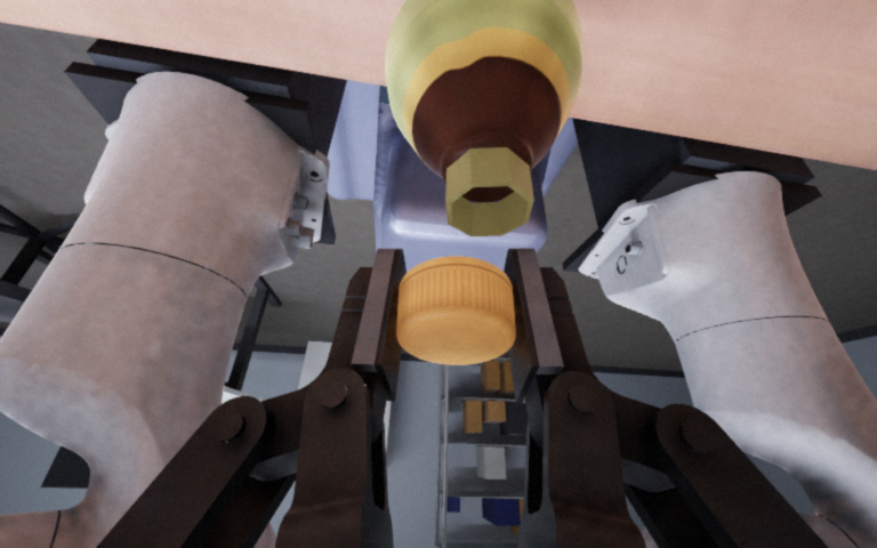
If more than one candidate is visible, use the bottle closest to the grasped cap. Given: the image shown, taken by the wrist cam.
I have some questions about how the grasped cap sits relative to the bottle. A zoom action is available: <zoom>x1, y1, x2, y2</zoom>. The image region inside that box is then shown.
<zoom>360, 100, 600, 340</zoom>
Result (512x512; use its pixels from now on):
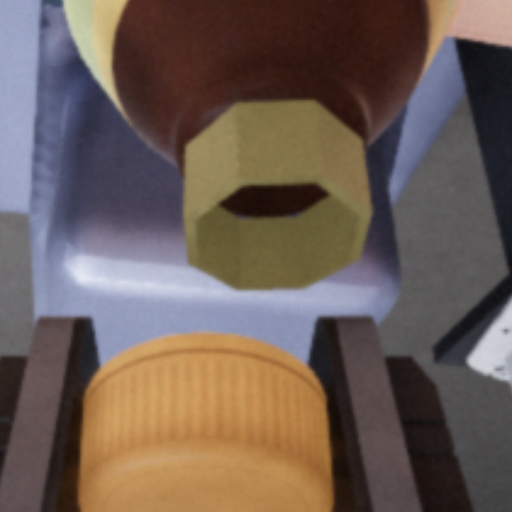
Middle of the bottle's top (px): (274, 239)
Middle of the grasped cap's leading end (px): (204, 406)
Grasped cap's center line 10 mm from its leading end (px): (204, 471)
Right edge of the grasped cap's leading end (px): (325, 402)
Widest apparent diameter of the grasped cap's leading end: 240 px
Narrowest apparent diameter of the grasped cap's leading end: 139 px
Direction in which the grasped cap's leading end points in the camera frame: [0.03, -0.79, 0.62]
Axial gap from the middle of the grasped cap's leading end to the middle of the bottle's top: 21.9 mm
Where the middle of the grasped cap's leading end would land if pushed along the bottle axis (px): (204, 271)
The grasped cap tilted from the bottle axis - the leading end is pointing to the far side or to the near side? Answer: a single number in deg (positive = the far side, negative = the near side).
11
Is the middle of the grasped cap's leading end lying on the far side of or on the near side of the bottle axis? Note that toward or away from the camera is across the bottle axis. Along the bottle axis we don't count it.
Far side
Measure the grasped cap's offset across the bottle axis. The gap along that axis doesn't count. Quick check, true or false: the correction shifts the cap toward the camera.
True
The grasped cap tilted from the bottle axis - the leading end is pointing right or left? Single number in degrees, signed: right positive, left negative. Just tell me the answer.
-1
